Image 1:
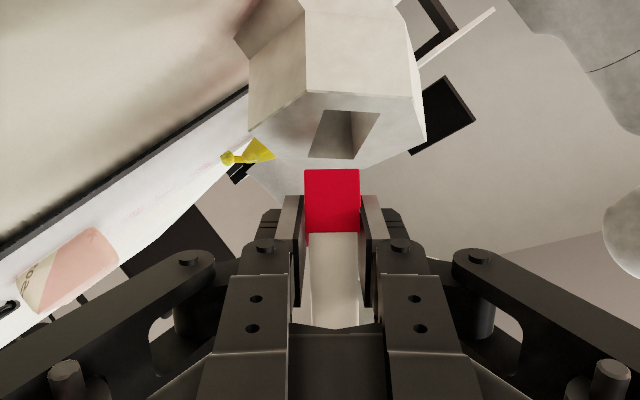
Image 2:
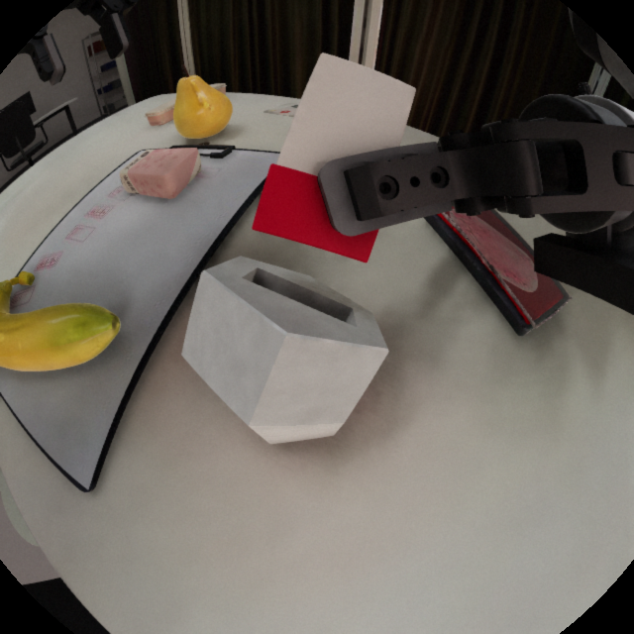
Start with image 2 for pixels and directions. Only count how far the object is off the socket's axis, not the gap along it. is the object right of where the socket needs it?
no
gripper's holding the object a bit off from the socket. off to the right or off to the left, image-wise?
to the left
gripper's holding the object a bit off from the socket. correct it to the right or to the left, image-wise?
to the right
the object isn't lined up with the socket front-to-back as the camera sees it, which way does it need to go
forward, toward the camera
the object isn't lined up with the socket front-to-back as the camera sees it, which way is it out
back, away from the camera
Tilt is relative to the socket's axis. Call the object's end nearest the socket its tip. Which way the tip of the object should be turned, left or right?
It should be turned to the left.
